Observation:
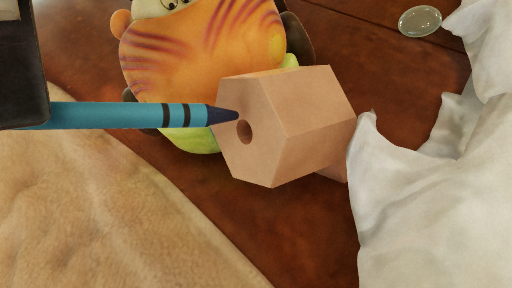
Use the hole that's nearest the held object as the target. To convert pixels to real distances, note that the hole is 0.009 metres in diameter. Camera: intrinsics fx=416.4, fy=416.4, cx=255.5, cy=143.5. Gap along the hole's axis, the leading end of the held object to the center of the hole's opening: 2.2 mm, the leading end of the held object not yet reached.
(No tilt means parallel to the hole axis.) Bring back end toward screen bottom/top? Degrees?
Toward screen bottom, 12°
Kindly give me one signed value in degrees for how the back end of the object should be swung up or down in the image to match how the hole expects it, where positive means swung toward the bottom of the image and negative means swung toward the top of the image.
+12°
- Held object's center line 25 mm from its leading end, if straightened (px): (171, 131)
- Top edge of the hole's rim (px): (241, 119)
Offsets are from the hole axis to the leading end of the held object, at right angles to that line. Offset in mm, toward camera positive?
1.9 mm
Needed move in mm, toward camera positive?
-1.9 mm
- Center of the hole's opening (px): (244, 132)
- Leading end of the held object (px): (238, 115)
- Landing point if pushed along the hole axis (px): (243, 114)
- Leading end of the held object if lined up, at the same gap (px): (239, 133)
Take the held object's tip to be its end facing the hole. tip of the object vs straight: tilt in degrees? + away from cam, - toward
-9°
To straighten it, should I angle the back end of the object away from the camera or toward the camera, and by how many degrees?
Toward the camera, 9 degrees
